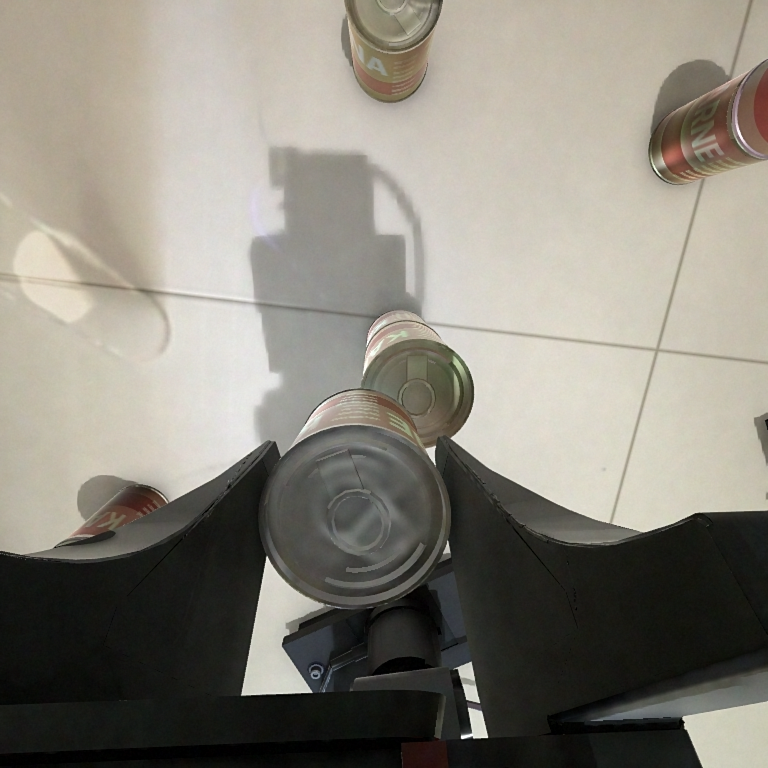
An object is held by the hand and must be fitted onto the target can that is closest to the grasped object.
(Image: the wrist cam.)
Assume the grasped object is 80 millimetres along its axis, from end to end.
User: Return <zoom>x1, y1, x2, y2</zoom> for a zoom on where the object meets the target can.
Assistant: <zoom>130, 260, 540, 670</zoom>
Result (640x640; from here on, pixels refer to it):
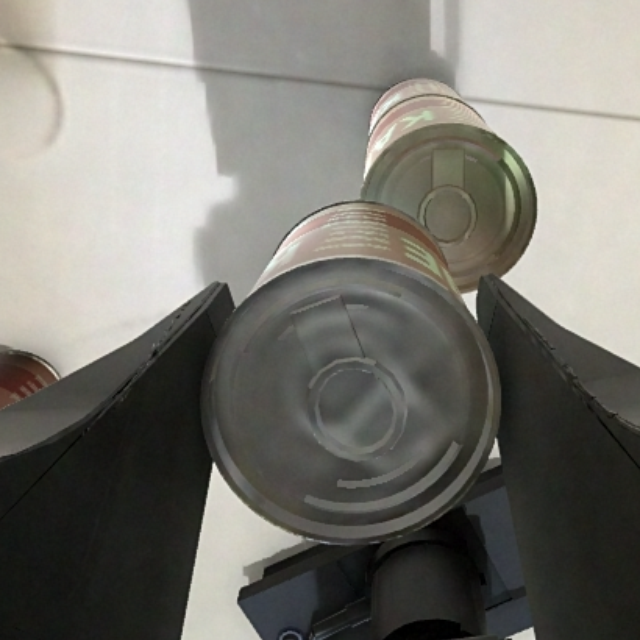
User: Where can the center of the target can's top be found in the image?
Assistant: x=448, y=212
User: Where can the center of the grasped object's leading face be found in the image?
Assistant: x=359, y=290
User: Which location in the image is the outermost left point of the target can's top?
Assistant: x=358, y=220
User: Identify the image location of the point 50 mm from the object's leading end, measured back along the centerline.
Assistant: x=354, y=348
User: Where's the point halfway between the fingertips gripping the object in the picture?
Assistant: x=352, y=271
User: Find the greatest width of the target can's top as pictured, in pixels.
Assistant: 180 px
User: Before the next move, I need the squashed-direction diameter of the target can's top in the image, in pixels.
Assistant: 170 px
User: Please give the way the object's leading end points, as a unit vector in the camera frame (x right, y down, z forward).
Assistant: [-0.03, -0.12, 0.99]
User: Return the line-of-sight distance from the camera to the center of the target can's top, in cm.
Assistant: 20.9 cm
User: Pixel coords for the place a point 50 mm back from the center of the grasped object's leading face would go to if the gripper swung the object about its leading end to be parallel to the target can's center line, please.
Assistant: x=351, y=375
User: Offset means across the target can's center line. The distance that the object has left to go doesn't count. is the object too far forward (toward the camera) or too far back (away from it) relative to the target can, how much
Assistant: too far back, 18.3 mm
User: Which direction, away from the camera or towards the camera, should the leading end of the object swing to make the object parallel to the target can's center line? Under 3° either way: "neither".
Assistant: towards
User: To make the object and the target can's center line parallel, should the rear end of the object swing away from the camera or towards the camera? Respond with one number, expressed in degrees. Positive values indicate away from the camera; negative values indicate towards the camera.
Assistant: +7.4
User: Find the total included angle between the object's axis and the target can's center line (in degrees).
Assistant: 7.5°
